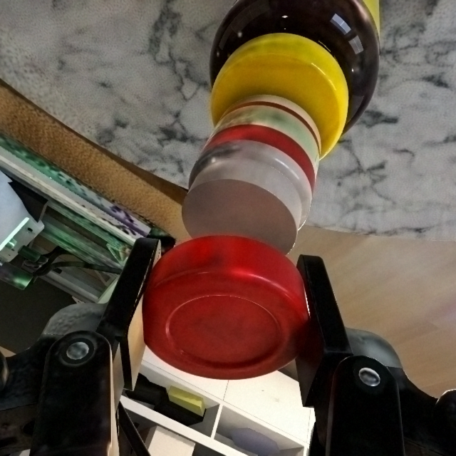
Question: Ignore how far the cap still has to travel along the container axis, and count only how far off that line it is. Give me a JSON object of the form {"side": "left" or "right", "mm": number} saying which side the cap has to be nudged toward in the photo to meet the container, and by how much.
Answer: {"side": "left", "mm": 3.6}
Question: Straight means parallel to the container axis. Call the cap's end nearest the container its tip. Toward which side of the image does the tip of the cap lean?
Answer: Left
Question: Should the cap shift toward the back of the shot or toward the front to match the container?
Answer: Toward the back
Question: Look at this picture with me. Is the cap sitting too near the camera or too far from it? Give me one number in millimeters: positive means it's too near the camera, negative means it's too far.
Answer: +1.1 mm
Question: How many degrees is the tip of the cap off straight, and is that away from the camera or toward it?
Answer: 10.9°, away from the camera
